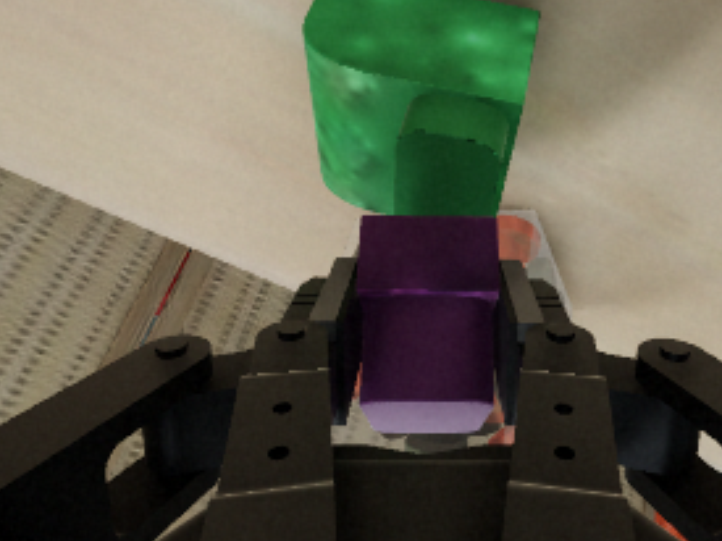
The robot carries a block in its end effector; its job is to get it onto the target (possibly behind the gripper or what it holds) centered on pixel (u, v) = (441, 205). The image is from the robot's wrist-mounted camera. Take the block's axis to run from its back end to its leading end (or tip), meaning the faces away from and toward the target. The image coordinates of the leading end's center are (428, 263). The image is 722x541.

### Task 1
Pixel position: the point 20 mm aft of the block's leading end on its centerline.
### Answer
(427, 339)
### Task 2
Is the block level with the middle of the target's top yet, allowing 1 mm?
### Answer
no
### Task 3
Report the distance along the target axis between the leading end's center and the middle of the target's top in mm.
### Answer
17.4 mm
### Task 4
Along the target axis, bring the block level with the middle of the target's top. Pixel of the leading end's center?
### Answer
(442, 211)
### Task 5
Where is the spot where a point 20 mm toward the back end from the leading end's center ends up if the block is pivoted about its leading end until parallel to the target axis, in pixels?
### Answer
(411, 332)
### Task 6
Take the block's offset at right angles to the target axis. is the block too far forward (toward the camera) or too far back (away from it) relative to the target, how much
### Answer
too far back, 2.6 mm
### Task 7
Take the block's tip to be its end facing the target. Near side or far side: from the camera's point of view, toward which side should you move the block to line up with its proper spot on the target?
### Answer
Near side
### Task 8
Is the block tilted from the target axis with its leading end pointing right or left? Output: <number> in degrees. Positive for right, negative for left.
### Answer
-13
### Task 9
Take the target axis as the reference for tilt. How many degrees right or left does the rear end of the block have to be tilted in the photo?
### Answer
13° left.
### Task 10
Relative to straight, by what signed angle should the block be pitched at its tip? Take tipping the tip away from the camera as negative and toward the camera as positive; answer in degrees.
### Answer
-10°
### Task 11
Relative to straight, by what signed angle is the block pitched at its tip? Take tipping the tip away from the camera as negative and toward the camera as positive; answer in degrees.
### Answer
+10°
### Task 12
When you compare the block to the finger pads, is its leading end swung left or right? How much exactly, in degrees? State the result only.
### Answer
0°
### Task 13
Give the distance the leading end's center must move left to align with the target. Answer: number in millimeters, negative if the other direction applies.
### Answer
0.4
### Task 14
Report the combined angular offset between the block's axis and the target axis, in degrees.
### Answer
16°
